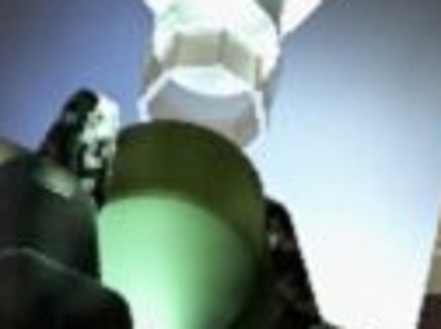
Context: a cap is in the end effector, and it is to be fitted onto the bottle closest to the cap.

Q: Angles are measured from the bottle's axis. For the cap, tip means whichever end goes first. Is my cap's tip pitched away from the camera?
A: Yes.

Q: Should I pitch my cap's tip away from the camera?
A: No.

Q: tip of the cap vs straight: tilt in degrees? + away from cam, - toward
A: +4°

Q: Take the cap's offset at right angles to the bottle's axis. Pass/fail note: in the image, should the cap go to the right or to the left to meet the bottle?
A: To the right

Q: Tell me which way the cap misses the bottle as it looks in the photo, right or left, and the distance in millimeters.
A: Left, 2.5 millimeters
